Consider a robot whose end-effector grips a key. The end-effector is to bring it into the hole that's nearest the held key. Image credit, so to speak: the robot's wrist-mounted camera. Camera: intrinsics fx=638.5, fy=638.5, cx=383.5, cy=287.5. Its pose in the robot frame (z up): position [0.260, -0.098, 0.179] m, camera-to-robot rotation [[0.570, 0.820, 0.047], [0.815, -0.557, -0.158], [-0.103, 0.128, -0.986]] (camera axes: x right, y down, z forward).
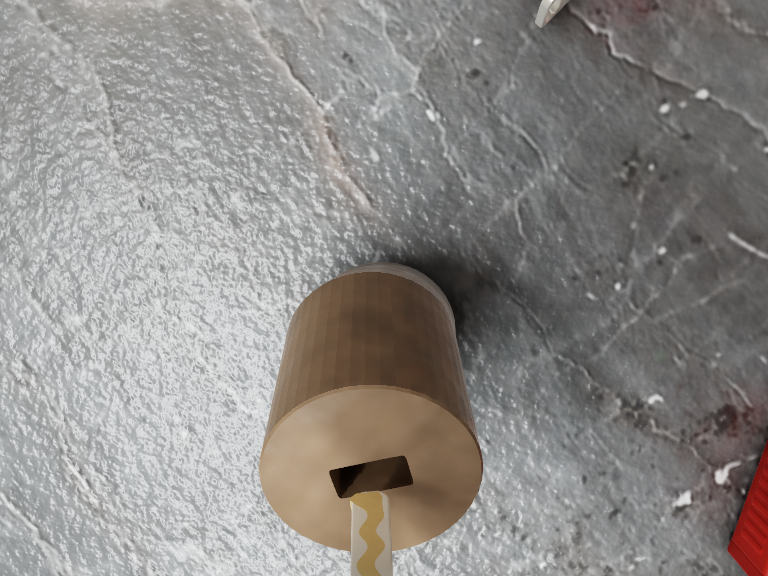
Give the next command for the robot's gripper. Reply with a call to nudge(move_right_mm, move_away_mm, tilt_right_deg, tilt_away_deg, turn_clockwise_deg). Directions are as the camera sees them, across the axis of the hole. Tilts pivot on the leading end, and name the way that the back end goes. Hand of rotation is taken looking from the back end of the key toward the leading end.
nudge(0.4, 0.0, -1, 0, -10)
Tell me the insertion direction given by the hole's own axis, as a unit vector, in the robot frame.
[-0.35, 0.11, -0.93]
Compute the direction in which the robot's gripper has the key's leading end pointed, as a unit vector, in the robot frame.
[-0.36, 0.10, -0.93]
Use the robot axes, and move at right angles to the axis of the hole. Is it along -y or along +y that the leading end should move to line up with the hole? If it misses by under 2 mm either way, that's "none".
none
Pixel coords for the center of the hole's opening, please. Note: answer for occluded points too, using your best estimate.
(371, 477)
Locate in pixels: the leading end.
(369, 495)
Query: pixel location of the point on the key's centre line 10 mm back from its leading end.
(370, 538)
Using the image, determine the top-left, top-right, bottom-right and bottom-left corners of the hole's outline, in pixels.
(327, 470), (405, 454), (414, 484), (339, 499)
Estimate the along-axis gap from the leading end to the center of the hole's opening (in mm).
5
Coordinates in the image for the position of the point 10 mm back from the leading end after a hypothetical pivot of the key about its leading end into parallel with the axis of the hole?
(369, 538)
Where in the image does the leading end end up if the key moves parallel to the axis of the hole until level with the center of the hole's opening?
(369, 477)
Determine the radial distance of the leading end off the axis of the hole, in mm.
0
